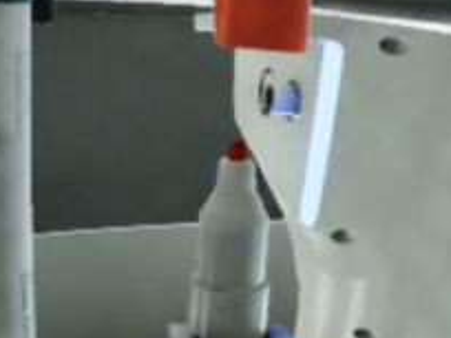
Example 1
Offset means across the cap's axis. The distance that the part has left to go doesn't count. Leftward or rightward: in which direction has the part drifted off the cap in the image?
Leftward

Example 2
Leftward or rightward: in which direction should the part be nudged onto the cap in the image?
Rightward
